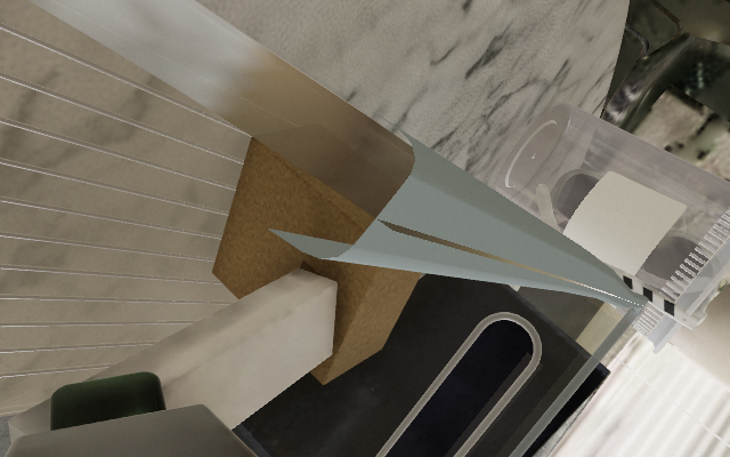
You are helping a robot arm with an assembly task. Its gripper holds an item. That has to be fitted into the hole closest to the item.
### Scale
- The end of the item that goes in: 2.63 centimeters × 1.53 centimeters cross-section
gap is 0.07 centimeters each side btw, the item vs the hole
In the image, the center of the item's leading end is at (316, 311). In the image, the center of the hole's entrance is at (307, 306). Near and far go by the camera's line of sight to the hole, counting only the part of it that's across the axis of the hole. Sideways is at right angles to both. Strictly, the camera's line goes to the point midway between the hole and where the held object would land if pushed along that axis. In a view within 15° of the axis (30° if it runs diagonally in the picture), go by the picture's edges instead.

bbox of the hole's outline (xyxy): [279, 259, 338, 351]
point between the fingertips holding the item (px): (111, 433)
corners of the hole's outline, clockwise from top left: (303, 259), (338, 291), (312, 351), (279, 319)
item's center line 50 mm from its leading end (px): (202, 383)
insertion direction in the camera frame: [0.62, -0.24, 0.74]
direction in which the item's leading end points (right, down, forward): [0.52, -0.27, 0.81]
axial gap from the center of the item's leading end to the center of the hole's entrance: 2.8 mm
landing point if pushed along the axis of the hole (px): (322, 308)
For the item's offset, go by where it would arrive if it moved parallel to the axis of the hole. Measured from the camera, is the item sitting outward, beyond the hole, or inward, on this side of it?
Inward
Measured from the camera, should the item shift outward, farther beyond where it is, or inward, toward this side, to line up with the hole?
Outward
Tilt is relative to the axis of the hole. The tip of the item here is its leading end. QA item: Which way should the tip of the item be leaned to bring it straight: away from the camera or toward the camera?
The tip should be leaned 6° toward the camera.
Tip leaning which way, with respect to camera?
Away from the camera.
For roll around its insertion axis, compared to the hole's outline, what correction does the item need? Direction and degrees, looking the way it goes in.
Clockwise 20°
